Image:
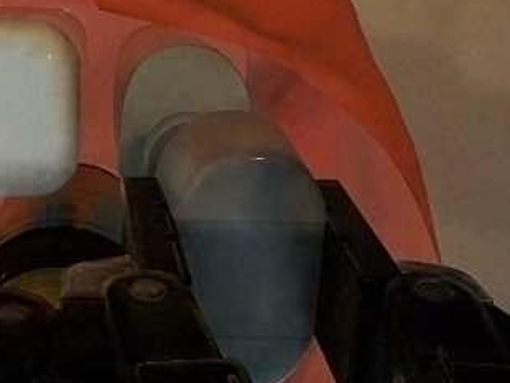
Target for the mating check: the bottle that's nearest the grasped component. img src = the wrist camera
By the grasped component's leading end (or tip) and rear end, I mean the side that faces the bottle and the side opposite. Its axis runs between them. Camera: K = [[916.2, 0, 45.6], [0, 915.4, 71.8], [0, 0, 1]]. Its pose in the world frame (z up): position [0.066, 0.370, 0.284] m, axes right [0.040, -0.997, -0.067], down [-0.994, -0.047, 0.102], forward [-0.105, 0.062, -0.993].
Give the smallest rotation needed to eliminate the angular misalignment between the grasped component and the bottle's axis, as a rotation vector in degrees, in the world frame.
[-4, 11, 0]
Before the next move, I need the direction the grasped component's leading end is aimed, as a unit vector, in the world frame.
[0.19, 0.07, -0.98]
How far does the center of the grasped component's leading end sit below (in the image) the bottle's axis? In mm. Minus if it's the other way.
+9.3
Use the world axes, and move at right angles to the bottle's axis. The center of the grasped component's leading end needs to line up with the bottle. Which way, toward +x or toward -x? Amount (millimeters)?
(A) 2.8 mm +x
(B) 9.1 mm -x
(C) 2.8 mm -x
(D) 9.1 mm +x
D
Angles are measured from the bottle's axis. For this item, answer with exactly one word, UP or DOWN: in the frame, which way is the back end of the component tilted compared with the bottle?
DOWN
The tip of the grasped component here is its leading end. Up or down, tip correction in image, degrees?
Down 11.2°
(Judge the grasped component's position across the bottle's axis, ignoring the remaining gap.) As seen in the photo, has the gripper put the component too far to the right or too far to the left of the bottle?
It has put it too far to the right.
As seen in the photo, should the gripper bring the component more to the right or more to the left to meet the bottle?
It should bring it more to the left.
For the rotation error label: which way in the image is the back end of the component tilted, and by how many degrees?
Right, 3.4°
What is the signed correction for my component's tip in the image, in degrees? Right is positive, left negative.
3.4°
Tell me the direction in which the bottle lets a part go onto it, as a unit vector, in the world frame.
[0.00, 0.00, -1.00]
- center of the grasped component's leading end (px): (223, 224)
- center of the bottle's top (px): (193, 168)
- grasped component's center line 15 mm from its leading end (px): (238, 264)
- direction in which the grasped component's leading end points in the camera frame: [0.01, -0.29, 0.96]
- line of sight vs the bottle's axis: 12.9°
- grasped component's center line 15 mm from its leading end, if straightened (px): (234, 248)
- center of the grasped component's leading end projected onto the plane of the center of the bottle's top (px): (218, 215)
